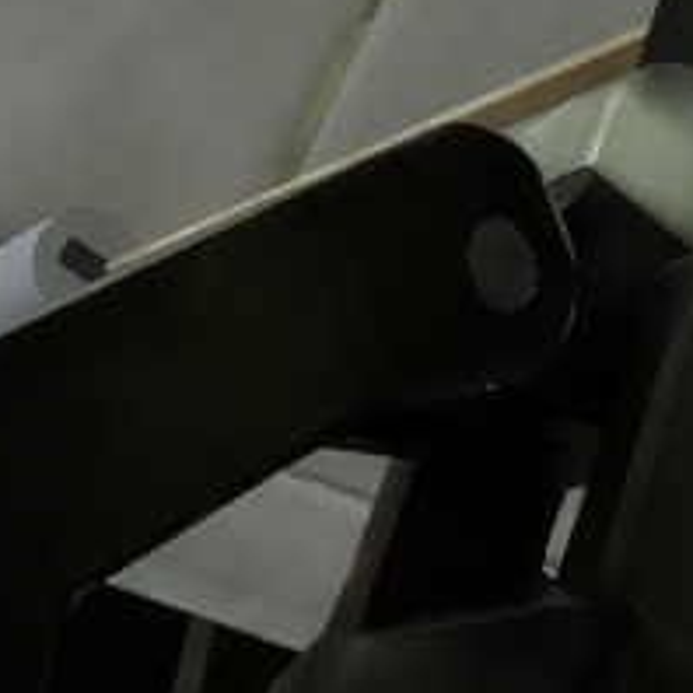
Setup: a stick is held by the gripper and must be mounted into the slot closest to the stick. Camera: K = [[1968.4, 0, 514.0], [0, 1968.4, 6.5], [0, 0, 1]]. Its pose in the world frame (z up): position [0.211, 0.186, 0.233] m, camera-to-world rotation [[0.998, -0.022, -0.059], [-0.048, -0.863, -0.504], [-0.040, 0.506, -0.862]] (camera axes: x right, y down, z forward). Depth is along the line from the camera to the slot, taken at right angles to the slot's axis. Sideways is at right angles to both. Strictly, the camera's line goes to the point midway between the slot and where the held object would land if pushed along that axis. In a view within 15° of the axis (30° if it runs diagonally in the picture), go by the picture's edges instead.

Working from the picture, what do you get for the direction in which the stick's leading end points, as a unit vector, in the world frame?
[-0.67, -0.60, -0.45]

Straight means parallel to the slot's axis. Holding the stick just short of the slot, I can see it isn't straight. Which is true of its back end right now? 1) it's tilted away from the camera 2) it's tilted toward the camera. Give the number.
1

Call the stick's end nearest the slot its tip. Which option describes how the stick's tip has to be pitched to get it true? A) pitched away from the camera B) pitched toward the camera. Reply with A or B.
A

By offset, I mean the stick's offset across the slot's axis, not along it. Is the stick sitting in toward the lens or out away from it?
out

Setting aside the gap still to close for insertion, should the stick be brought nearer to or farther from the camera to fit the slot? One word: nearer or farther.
nearer

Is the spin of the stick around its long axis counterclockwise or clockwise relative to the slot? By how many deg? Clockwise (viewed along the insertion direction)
counterclockwise, 14 deg
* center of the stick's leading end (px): (126, 274)
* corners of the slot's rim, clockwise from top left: (70, 234), (123, 270), (108, 296), (55, 260)
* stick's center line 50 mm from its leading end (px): (357, 175)
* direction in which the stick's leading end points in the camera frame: [-0.62, 0.30, 0.72]
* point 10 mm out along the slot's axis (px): (123, 248)
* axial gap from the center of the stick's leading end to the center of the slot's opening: 3.3 mm
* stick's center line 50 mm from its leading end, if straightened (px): (329, 174)
